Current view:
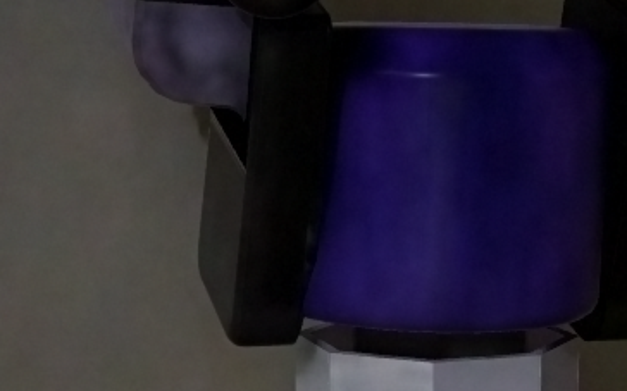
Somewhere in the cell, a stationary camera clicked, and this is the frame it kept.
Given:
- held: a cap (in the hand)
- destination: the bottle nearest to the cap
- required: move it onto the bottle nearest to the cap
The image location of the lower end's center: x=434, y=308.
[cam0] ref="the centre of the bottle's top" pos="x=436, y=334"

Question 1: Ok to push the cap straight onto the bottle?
Yes. It's lined up and straight, so push it straight on.
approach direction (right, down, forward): [-0.01, 0.99, 0.12]
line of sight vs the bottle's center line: 79 deg
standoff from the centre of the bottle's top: 3.0 mm
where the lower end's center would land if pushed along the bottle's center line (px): x=434, y=335
